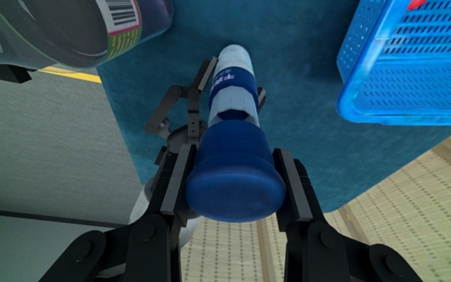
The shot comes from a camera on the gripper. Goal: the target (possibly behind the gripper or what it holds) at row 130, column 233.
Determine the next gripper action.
It's lined up and straight, so guide it straight on.
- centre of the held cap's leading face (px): [233, 148]
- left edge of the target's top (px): [207, 129]
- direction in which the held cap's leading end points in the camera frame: [0.03, -0.65, 0.76]
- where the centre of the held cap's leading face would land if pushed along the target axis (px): [233, 130]
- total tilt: 1.8°
